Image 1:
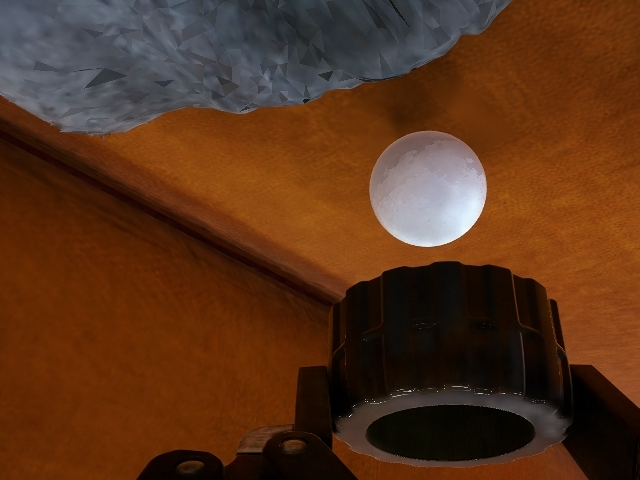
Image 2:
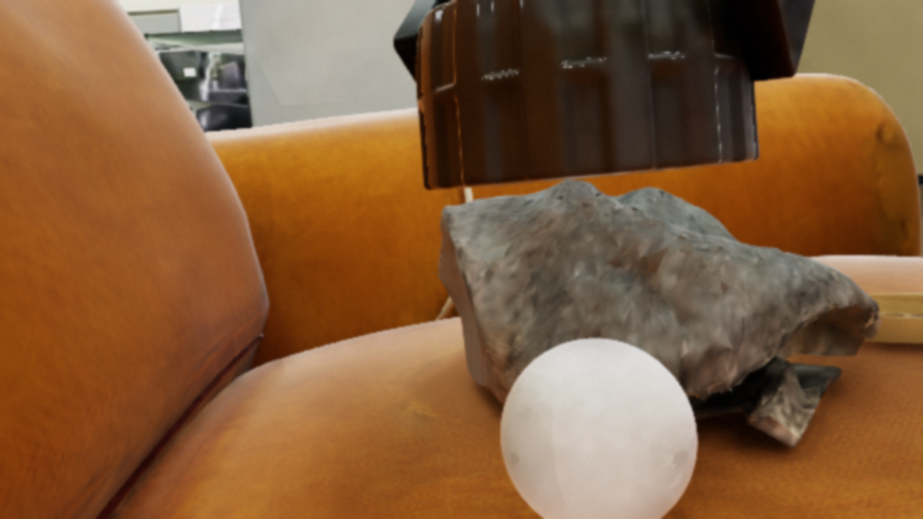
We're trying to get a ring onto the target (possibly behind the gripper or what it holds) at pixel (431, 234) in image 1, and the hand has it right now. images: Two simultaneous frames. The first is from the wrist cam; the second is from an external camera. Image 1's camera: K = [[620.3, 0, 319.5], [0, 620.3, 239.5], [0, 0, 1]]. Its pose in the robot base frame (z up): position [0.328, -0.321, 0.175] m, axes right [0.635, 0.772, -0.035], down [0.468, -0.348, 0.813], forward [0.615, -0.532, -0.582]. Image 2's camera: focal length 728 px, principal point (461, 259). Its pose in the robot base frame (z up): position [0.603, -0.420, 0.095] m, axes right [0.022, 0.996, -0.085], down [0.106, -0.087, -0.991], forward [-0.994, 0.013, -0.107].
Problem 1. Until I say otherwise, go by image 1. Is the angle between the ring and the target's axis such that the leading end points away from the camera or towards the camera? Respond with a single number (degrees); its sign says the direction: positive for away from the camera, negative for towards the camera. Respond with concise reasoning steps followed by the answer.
If it were straight, the ring would be seen about 62° from end-on
It's seen about 61° from end-on
Its back end leans 62 - 61 = 1° towards the camera, so its leading end points away from the camera
=> 1

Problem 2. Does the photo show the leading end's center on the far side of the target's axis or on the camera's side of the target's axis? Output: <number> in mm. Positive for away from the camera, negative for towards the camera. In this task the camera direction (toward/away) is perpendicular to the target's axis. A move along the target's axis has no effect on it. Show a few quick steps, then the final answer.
Image 1: leading end at (439, 321), target at (431, 234)
Image 2: leading end at (585, 177), target at (590, 342)
Let g be the gap along the axis, d the offset away from image 1's camera, and s the offset to the right in image 1
s ≈ 0.4 mm
In image 1 it looks 23.9 mm out along the axis: 0.81 g + 0.59 d = 23.9
In image 2 it looks 31.1 mm out along the axis: 0.97 g - 0.22 d - 0.07 s = 31.1
Solving: g = 31.5 mm, d = -2.7 mm
=> -2.7
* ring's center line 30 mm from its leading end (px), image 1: (448, 429)
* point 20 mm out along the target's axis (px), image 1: (435, 290)
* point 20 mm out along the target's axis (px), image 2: (583, 239)
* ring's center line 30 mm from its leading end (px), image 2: (573, 16)
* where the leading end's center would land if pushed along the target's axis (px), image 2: (596, 339)
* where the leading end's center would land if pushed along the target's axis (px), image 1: (431, 229)

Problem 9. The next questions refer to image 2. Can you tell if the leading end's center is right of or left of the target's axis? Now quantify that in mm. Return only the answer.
right, 1.2 mm

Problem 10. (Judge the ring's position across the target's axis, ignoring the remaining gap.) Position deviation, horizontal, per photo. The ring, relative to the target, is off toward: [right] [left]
Right
